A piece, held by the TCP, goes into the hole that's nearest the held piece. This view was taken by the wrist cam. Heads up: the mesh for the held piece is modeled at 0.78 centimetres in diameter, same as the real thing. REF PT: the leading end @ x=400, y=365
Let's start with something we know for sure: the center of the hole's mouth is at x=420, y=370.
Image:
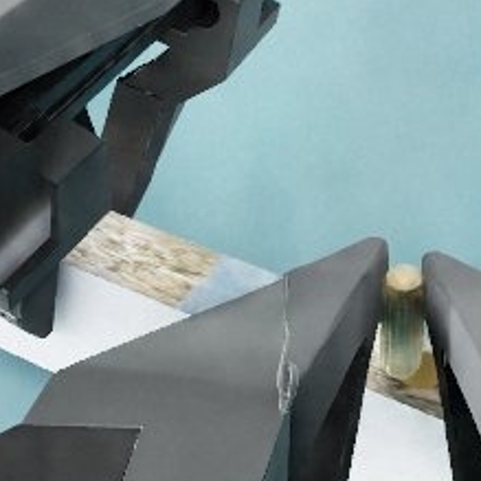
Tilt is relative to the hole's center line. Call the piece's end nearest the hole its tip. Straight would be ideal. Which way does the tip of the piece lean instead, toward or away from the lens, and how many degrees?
Toward the lens, 3°
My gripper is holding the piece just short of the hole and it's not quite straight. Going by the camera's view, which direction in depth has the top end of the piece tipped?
Away from the camera
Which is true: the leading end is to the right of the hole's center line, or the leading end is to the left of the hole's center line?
left
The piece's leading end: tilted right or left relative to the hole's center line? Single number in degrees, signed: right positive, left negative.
0
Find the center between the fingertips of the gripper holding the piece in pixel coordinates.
x=404, y=267
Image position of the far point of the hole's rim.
x=421, y=351
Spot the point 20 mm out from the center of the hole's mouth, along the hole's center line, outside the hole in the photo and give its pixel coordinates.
x=425, y=305
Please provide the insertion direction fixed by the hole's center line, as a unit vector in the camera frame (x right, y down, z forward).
[0.00, 0.76, 0.65]
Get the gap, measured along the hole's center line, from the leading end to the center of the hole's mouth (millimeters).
1.2
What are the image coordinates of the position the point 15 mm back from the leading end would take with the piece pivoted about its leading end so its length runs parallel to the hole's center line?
x=402, y=317
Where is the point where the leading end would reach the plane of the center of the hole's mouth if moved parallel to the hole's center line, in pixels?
x=400, y=369
